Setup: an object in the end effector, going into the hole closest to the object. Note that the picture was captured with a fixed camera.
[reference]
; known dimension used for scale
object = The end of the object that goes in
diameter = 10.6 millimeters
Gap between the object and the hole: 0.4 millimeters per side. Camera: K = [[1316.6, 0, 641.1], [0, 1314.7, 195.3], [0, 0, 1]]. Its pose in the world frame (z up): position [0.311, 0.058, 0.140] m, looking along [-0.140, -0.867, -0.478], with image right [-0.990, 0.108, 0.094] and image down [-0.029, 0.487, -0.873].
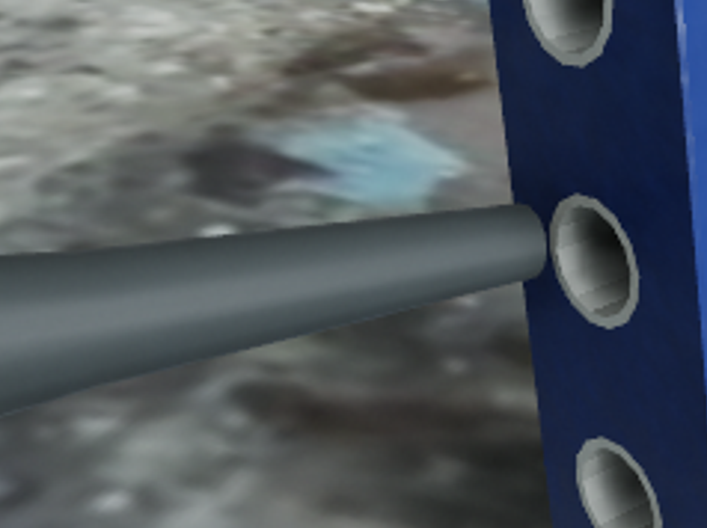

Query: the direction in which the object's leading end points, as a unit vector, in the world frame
[-0.85, -0.52, -0.12]

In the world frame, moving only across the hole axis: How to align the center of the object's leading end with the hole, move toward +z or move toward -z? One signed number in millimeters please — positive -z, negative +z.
-0.1
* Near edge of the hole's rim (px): [625, 250]

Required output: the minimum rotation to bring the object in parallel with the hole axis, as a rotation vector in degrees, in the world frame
[-4, 5, 4]

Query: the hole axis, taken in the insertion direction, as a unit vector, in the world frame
[-0.82, -0.57, 0.00]

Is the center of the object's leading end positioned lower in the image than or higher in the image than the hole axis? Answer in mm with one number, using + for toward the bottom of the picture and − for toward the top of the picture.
-4.1
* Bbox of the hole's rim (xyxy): [556, 205, 631, 317]
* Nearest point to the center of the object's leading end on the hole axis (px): [567, 271]
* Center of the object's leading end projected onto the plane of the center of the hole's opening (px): [549, 232]

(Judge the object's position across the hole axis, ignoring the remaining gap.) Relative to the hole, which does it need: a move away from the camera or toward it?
toward

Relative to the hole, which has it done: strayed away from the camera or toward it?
away
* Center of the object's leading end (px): [524, 241]
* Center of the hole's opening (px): [592, 261]
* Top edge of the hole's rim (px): [573, 206]

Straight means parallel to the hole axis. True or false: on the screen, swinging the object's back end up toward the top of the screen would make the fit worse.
True

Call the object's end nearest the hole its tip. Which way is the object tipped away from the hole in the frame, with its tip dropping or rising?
dropping
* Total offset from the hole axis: 6.7 mm
